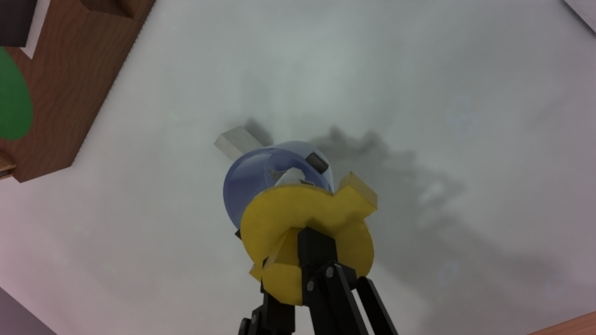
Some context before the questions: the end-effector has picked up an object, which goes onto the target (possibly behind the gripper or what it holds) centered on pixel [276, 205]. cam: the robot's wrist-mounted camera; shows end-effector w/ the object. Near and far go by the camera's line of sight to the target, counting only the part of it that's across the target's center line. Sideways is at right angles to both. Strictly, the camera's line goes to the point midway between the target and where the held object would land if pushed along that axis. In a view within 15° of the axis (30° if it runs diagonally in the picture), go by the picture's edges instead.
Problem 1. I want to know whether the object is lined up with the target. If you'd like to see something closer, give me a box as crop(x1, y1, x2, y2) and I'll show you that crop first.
crop(170, 55, 450, 335)
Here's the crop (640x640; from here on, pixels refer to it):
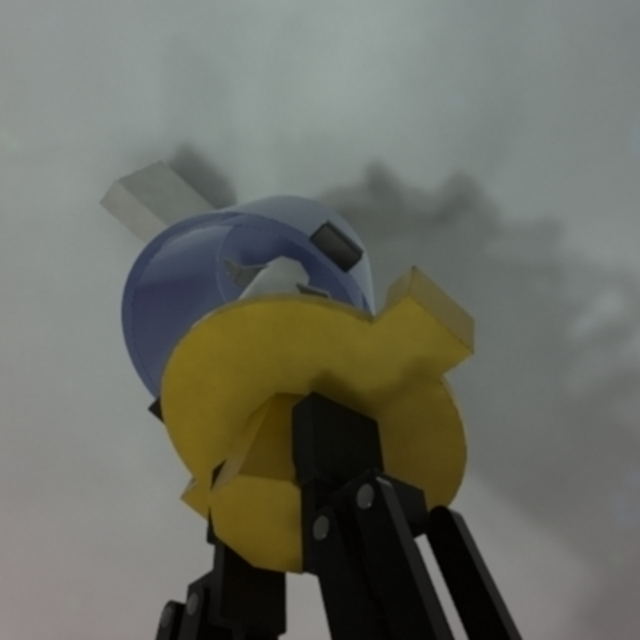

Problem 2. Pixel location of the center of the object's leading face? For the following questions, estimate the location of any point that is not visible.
(316, 402)

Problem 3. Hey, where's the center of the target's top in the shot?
(243, 343)

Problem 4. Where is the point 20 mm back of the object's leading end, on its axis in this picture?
(294, 463)

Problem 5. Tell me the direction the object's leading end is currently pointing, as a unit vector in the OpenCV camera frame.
[0.27, -0.43, 0.86]

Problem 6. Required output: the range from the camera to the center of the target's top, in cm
15.1 cm

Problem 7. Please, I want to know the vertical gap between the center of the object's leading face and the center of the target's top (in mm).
7

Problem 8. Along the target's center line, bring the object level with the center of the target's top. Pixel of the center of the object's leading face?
(322, 387)

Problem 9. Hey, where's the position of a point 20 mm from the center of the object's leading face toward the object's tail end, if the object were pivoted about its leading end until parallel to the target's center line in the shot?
(295, 457)

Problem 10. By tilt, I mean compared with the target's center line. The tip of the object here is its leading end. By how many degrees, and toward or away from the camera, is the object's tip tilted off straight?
5.2 degrees, toward the camera.

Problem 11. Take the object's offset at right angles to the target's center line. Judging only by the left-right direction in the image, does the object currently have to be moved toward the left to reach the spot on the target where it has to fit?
Yes

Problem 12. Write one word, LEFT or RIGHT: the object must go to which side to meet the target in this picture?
LEFT
